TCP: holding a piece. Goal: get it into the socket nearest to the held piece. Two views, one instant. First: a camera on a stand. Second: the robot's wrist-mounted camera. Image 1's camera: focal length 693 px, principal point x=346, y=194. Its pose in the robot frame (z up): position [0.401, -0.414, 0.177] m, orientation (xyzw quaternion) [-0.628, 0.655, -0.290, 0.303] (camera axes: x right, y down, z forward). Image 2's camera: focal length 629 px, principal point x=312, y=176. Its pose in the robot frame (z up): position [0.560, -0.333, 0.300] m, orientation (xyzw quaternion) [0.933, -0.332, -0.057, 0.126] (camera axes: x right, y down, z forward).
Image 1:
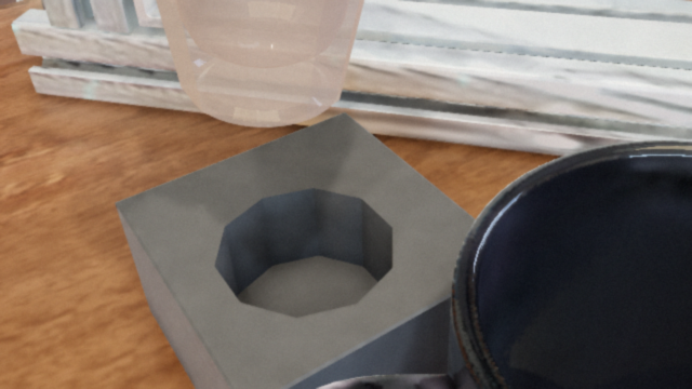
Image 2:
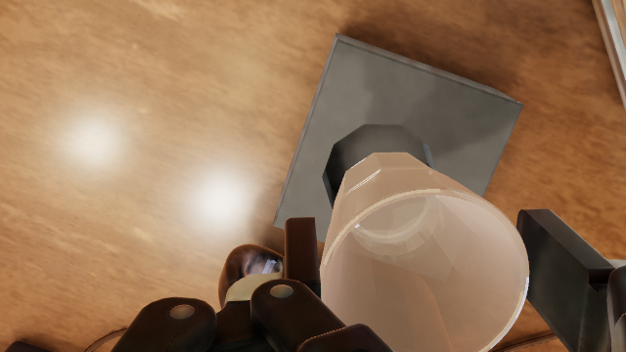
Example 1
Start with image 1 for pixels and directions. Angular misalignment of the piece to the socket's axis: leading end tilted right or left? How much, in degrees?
Left, 5.6°

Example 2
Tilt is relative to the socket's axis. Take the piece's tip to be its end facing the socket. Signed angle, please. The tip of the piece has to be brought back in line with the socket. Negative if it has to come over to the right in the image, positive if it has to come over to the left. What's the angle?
-5.6°

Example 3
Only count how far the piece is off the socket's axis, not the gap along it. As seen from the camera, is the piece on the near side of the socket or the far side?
far

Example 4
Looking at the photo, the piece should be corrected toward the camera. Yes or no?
Yes

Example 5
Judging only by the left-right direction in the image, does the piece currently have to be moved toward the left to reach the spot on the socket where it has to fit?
No
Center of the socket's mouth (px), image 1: x=305, y=246
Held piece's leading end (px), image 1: x=263, y=85
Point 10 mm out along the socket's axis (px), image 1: x=302, y=218
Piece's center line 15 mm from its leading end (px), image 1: x=263, y=22
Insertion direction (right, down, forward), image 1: [0.03, 0.76, 0.65]
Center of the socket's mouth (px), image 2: x=379, y=178
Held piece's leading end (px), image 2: x=387, y=199
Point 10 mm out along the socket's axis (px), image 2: x=381, y=185
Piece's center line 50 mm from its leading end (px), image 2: x=416, y=269
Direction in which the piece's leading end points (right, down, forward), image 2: [-0.05, -0.34, 0.94]
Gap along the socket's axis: 48 mm
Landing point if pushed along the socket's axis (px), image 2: x=376, y=163
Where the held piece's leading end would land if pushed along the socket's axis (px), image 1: x=283, y=239

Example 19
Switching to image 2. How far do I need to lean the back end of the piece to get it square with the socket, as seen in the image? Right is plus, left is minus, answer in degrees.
-2.6°

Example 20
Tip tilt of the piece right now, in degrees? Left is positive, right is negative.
+2.6°
